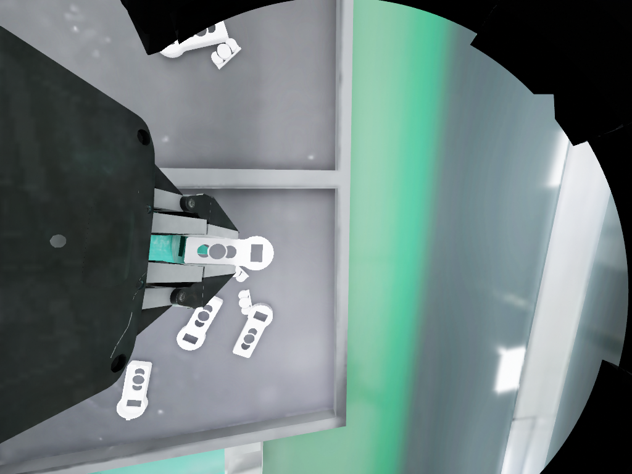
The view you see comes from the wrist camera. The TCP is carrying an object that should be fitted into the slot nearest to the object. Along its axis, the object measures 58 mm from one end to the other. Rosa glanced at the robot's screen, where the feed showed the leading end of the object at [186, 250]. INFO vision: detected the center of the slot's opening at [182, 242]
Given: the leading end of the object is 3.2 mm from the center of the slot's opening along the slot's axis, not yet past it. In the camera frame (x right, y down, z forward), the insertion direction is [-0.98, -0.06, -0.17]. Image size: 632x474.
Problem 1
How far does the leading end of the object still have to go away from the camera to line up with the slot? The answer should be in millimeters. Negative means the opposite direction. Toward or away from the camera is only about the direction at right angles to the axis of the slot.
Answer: +0.3
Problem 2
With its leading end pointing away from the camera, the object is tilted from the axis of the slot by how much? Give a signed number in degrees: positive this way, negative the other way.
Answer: -6
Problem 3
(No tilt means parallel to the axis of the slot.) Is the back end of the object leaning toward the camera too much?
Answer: No
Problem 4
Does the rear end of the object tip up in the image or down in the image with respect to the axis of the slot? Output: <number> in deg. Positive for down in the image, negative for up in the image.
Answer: 0
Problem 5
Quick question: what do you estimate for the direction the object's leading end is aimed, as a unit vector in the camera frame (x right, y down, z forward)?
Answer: [-0.96, -0.06, -0.26]
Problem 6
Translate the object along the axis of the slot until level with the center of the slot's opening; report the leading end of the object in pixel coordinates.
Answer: [181, 250]
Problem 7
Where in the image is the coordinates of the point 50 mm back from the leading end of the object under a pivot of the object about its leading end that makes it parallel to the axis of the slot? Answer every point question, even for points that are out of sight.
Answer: [262, 254]
